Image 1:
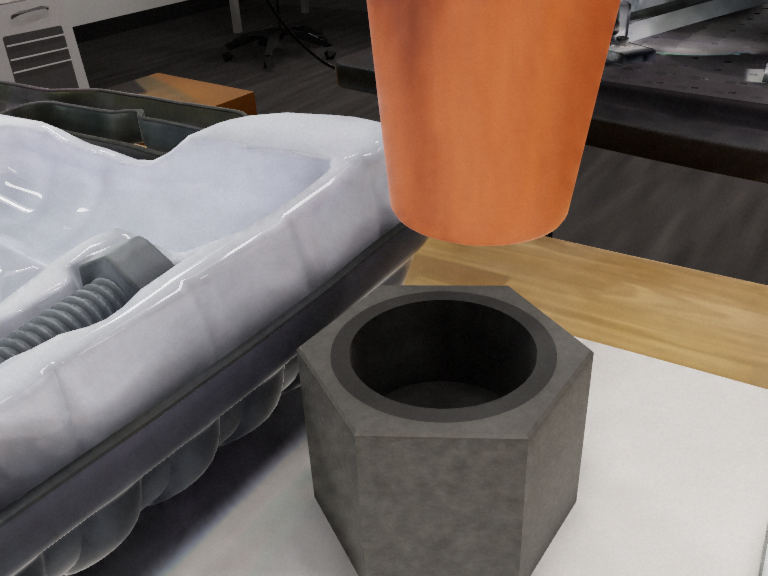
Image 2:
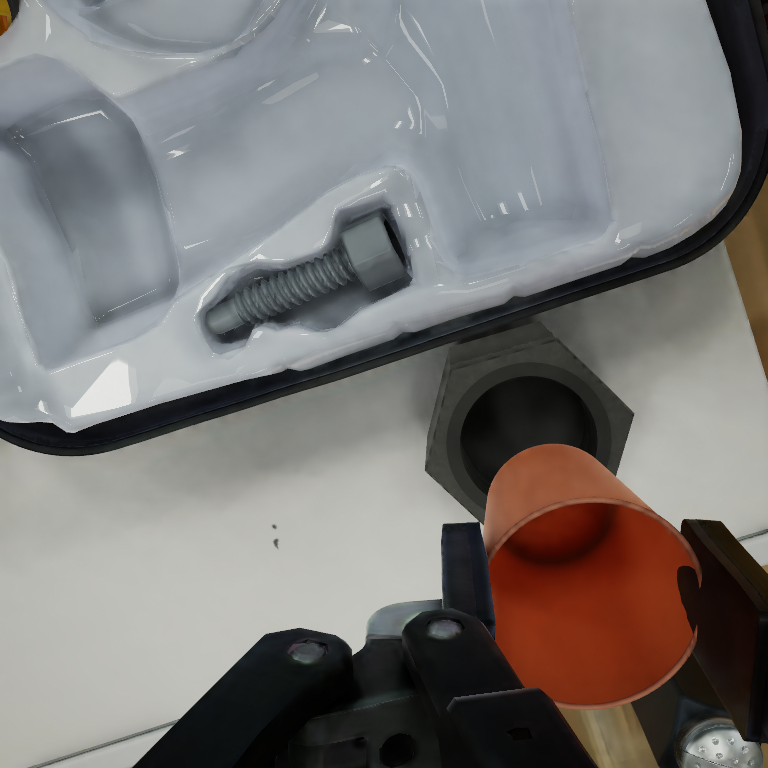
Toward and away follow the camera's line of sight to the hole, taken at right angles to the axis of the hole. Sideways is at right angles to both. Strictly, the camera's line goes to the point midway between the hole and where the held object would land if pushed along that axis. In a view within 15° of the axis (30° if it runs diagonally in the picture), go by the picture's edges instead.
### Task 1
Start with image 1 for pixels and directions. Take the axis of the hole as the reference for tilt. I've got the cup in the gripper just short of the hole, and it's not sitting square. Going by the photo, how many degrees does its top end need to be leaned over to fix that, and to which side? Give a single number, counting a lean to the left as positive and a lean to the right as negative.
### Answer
2°

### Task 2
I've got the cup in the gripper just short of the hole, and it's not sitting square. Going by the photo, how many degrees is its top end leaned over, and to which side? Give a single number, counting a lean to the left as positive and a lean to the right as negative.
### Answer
-2°

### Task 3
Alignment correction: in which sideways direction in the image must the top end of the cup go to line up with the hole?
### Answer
Left

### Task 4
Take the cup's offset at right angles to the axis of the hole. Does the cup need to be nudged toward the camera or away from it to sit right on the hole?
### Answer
Away from it

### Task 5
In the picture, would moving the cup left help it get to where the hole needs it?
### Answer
Yes

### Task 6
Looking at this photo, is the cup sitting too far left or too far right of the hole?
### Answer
It's sitting too far right.
